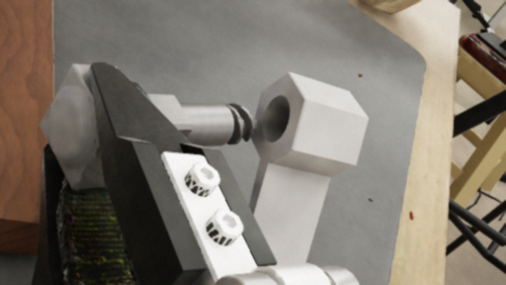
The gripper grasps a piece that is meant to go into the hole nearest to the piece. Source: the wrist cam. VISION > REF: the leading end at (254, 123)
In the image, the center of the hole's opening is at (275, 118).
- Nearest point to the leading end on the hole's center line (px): (269, 117)
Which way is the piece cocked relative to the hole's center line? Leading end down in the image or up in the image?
Up
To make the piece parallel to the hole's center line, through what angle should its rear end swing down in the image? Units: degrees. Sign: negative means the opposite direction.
-10
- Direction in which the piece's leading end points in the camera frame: [0.65, -0.04, 0.76]
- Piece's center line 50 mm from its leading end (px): (115, 126)
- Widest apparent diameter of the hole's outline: 48 px
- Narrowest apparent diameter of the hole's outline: 25 px
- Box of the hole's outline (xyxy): [262, 95, 289, 142]
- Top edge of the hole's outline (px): (281, 95)
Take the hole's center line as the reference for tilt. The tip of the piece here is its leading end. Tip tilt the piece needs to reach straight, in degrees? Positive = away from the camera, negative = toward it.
-21°
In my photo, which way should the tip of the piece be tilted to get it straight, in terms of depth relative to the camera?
Toward the camera
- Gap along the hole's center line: 0.22 cm
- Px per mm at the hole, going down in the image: 3.5
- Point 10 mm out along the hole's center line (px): (246, 110)
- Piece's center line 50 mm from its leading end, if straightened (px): (90, 80)
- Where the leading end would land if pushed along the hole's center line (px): (260, 125)
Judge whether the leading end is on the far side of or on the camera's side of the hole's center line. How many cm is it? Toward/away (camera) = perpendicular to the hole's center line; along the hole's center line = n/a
Far side, 0.73 cm
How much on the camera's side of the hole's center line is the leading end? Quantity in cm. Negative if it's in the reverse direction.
-0.73
